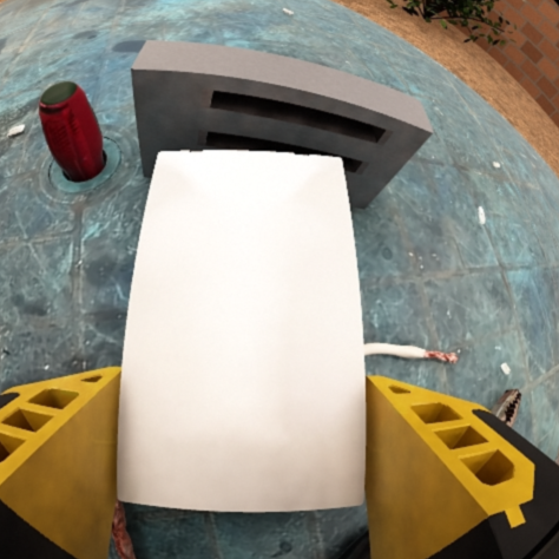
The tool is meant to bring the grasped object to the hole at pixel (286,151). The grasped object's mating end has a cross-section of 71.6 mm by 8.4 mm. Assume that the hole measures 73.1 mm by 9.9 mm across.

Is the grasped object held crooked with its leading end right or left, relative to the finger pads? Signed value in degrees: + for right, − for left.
-1
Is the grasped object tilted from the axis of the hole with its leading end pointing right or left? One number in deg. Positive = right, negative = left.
-1
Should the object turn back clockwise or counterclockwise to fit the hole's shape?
clockwise
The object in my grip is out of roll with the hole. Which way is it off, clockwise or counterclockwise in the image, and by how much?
Counterclockwise, by 10°.
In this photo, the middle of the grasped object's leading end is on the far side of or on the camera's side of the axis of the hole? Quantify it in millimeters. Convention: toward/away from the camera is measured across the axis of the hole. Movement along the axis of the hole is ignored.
camera's side, 14.2 mm
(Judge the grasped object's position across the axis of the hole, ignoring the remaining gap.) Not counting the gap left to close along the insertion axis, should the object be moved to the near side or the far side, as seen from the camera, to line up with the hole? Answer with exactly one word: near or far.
far
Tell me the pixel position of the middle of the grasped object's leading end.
(249, 156)
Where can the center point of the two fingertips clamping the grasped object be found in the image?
(243, 386)
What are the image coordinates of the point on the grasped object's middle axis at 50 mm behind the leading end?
(246, 272)
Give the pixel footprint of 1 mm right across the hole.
2.2
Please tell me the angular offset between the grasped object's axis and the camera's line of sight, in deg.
46 deg
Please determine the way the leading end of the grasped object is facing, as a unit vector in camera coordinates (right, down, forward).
[0.02, -0.95, 0.31]
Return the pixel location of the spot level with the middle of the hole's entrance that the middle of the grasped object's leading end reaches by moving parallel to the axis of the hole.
(251, 128)
